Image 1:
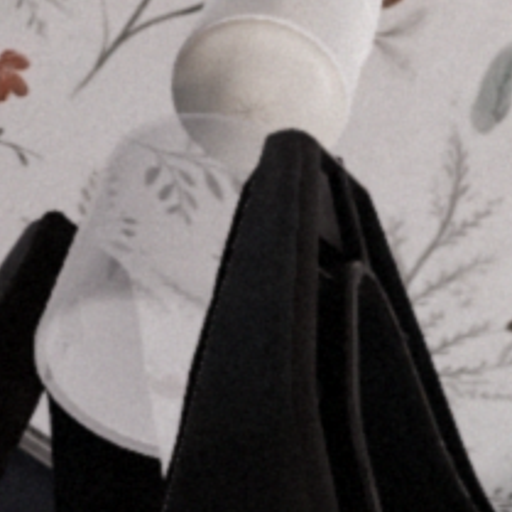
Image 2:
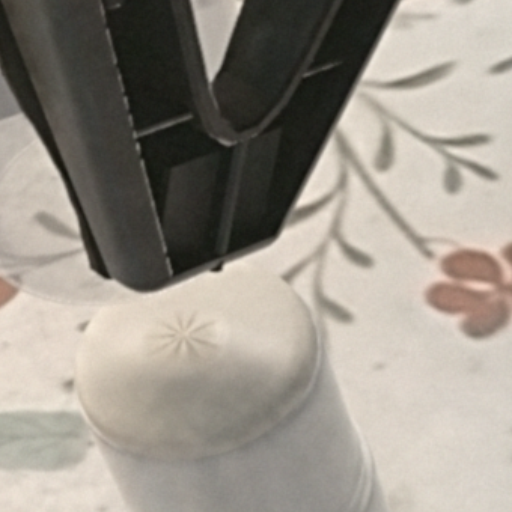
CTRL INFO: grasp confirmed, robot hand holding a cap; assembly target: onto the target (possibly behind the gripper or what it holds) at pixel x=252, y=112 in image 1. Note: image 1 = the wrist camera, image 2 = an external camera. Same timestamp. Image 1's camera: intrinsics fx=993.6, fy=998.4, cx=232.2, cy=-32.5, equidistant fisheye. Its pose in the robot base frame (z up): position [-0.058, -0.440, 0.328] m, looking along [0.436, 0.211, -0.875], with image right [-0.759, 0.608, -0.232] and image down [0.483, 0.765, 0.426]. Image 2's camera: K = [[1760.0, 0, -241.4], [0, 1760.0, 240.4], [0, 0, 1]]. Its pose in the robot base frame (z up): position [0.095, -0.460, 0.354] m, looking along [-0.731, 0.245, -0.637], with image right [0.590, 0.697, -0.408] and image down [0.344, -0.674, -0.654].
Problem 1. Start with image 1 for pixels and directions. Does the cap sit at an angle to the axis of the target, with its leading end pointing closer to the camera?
Yes

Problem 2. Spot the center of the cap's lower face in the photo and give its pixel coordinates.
[216, 207]

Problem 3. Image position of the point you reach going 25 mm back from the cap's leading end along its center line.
[163, 387]

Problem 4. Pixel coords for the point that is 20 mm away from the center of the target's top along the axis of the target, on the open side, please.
[212, 213]

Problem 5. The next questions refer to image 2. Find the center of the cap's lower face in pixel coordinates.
[125, 196]

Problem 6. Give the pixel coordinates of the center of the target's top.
[184, 335]

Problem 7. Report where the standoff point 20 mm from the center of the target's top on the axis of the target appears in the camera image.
[124, 190]

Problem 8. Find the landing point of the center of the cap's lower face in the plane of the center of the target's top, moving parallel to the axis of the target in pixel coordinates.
[182, 334]

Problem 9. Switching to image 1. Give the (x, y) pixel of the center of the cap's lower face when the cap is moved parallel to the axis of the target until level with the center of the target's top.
[254, 111]
